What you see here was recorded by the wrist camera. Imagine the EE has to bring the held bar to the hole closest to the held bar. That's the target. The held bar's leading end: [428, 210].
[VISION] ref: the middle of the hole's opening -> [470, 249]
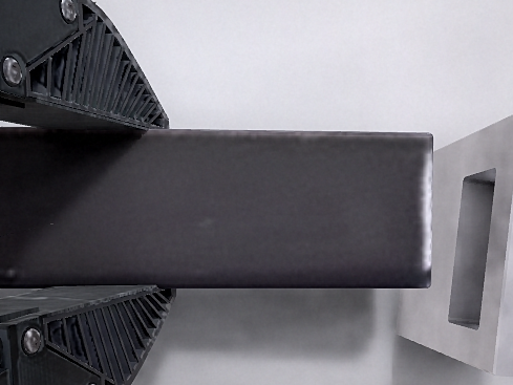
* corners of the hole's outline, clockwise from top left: [463, 177], [496, 167], [478, 330], [447, 322]
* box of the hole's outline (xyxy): [447, 167, 496, 330]
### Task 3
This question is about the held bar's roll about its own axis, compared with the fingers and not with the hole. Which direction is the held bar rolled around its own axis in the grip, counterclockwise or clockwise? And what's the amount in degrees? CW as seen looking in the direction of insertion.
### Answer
1° clockwise
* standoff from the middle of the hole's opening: 12 mm
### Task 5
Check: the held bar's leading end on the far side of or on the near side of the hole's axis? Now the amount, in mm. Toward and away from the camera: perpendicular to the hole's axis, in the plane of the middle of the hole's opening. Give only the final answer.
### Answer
5 mm to the far side
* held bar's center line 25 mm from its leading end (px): [339, 210]
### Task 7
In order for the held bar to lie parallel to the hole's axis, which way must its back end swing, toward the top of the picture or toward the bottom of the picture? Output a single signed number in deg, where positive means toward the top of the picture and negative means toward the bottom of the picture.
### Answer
7
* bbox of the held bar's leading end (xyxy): [424, 132, 434, 289]
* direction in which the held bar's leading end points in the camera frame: [1.00, 0.00, 0.06]
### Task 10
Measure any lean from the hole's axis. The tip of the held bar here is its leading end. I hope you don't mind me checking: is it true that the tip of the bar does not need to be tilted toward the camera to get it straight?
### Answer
Yes
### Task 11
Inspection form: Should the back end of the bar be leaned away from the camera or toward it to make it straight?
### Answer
The back end should be leaned 12° toward the camera.
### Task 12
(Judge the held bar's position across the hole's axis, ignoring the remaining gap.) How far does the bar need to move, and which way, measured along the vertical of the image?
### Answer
9 mm toward the bottom
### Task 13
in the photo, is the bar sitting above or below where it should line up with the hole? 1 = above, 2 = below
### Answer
1
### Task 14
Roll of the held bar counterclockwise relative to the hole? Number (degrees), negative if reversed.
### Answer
-6
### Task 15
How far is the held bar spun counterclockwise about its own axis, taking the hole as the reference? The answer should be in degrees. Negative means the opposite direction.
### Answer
-6
